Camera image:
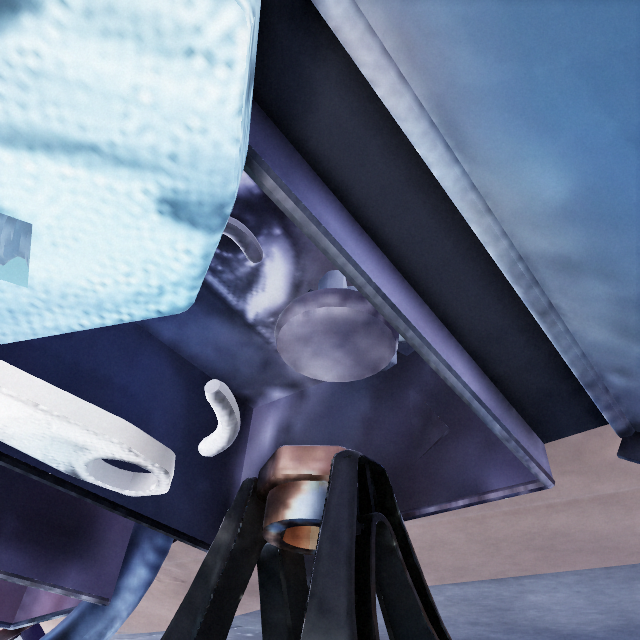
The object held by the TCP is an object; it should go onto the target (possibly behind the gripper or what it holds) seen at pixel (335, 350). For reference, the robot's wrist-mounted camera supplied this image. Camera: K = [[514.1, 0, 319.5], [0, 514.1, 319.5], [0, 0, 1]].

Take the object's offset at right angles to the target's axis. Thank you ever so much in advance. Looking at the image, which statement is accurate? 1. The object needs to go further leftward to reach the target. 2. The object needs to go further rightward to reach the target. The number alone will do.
2
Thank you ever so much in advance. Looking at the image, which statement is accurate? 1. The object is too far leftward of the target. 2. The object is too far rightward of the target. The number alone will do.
1
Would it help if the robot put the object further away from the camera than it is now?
No
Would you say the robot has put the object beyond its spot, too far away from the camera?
Yes
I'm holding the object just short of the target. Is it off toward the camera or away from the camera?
It's off away from the camera.
